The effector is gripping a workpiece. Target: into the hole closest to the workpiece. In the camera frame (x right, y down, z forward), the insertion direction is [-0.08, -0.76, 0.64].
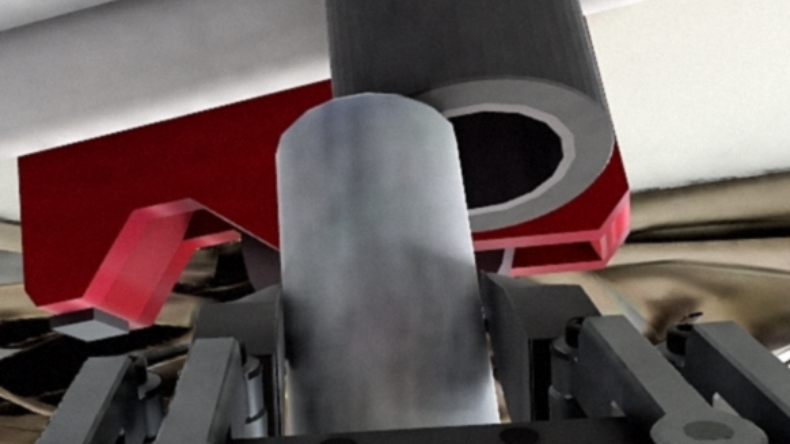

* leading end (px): (365, 139)
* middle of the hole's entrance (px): (477, 162)
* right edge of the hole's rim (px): (564, 150)
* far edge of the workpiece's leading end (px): (374, 183)
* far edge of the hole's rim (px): (481, 208)
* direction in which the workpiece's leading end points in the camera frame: [-0.08, -0.78, 0.62]
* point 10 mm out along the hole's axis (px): (484, 203)
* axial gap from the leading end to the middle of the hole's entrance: 2.3 mm
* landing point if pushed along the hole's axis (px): (364, 129)
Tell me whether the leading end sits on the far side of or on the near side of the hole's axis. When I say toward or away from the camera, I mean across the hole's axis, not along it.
near side
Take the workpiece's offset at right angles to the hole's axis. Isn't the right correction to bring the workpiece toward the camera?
No
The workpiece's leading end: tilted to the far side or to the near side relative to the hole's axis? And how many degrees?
1.5° to the near side
